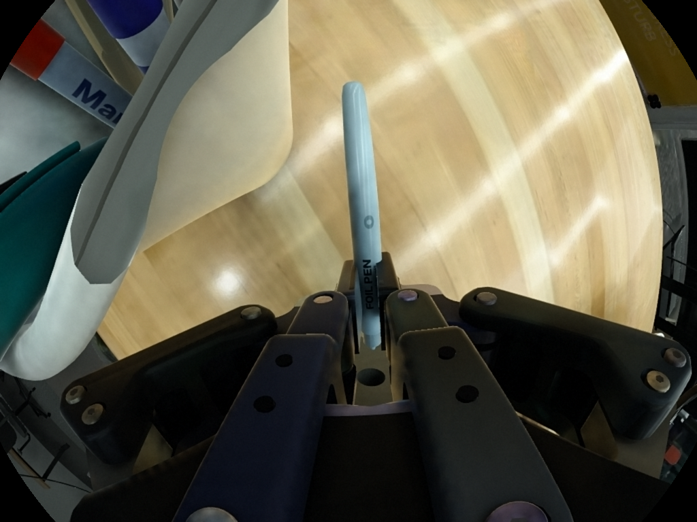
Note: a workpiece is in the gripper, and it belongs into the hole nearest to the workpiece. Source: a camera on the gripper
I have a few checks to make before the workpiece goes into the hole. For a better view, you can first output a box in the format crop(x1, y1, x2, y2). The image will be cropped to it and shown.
crop(290, 270, 420, 400)
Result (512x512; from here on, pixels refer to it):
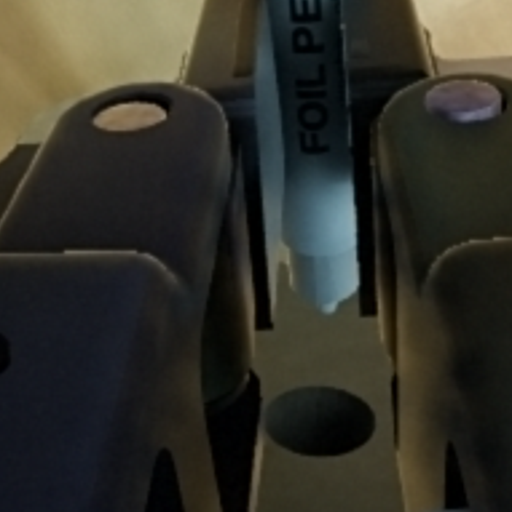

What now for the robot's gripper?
Swing the workpiece's rear end 4° right and 14° away from the camera, pivoting on its leading end. Move the workpiece 2 mm toward the camera. Then guide it straight in.
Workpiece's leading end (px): (327, 310)
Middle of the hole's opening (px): (319, 420)
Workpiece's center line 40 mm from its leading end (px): (310, 38)
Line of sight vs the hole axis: 50°
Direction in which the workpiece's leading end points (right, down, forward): [0.10, 0.87, 0.49]
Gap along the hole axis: 16 mm
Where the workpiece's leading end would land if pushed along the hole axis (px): (320, 410)
